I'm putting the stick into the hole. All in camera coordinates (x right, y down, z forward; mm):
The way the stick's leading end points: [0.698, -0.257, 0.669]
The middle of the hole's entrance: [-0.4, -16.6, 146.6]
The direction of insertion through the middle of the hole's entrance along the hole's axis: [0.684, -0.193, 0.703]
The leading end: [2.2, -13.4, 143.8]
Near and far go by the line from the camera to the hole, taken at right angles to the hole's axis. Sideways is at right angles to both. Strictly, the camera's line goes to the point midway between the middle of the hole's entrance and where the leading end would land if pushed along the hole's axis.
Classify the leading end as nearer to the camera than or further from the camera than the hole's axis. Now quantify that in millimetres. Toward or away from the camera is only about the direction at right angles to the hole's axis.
3.7 mm nearer
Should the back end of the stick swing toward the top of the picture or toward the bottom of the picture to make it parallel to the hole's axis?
Up
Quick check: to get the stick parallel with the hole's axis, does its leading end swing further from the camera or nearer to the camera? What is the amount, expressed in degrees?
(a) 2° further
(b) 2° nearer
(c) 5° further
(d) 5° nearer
a
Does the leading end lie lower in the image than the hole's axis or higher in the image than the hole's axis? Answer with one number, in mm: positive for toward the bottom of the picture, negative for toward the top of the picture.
3.4
